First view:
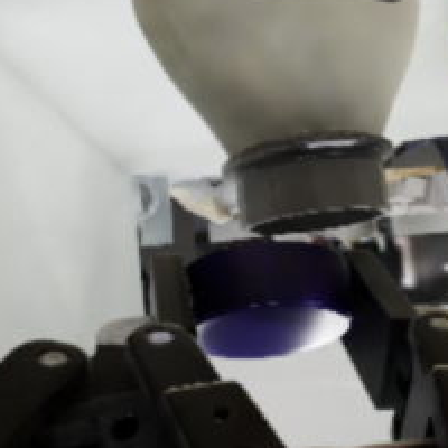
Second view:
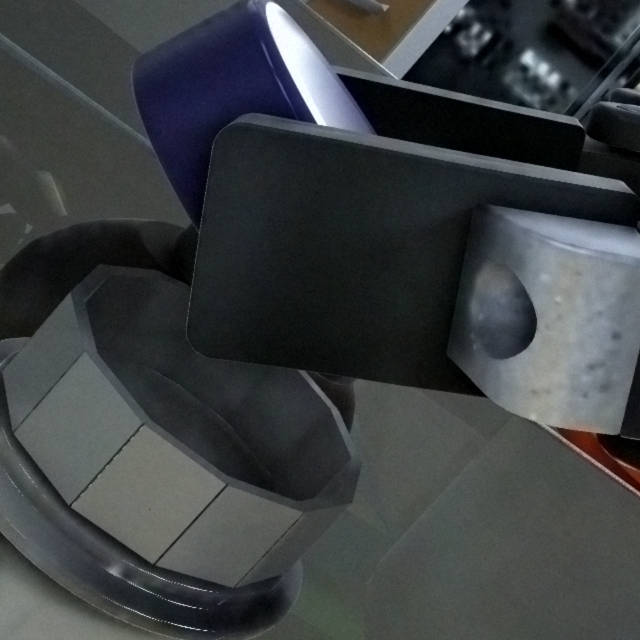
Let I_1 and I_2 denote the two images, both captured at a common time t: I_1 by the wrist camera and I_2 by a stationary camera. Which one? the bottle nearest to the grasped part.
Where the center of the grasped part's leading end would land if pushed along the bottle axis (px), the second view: (189, 294)
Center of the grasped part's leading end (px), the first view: (262, 277)

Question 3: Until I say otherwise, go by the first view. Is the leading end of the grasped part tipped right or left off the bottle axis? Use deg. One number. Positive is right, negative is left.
0
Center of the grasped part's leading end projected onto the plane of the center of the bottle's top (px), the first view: (257, 232)
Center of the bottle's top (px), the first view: (316, 222)

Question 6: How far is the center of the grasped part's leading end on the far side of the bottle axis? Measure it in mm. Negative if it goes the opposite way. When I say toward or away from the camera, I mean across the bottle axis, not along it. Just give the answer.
4.8

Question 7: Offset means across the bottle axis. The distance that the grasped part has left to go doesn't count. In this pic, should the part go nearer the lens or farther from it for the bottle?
Nearer
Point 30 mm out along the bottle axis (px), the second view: (421, 163)
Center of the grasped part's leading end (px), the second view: (250, 223)
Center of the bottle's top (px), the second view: (226, 383)

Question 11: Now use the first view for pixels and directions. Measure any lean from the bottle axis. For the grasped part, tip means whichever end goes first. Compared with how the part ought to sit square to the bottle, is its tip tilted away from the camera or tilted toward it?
Away from the camera
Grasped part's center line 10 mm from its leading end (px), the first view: (266, 317)
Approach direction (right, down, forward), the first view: [-0.09, -0.98, 0.18]
